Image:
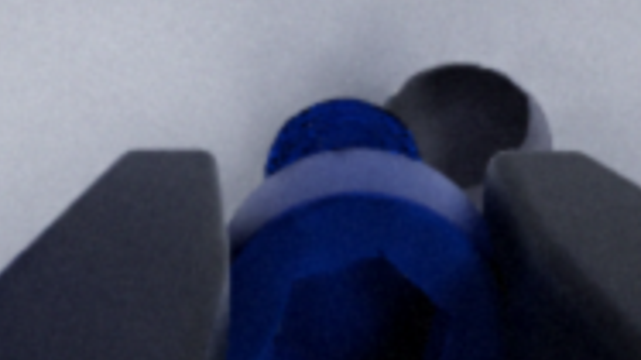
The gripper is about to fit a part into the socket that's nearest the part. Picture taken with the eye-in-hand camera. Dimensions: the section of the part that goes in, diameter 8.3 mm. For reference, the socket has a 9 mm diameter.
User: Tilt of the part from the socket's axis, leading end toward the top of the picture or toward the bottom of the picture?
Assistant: Up

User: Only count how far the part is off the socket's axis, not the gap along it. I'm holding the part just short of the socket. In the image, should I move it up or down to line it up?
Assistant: up

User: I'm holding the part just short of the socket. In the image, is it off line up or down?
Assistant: down

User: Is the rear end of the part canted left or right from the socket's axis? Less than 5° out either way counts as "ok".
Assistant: ok

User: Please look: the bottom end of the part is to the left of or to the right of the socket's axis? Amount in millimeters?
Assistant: Left, 6 mm

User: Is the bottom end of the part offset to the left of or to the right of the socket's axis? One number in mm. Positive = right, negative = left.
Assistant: -6

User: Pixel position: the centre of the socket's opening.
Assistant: x=461, y=151

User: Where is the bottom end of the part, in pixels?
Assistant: x=343, y=171

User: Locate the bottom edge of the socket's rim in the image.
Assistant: x=459, y=237

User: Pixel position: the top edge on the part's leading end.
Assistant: x=345, y=94

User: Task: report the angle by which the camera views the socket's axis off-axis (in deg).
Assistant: 10°

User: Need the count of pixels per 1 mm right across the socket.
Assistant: 19.1

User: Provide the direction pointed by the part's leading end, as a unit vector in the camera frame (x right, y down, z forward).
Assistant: [0.08, -0.20, 0.98]

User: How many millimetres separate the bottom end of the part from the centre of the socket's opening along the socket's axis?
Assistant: Can't tell exactly from nearly end-on: roughly 0 to 6 mm. A look from the side would help.

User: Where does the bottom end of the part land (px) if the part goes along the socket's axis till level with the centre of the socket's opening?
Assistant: x=343, y=166
